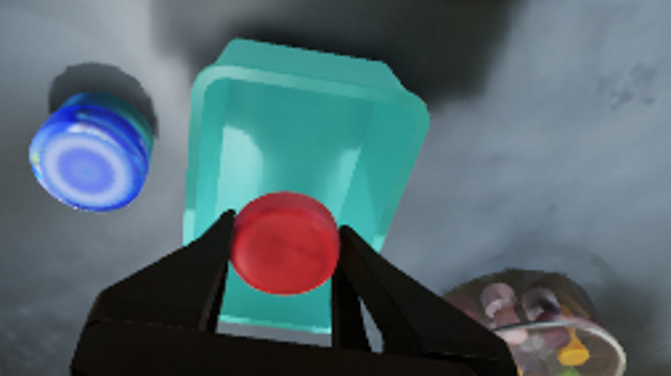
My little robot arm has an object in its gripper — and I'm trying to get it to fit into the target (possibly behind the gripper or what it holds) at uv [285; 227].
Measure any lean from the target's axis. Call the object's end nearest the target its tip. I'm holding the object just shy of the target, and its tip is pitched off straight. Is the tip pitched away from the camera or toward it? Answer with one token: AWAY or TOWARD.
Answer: AWAY
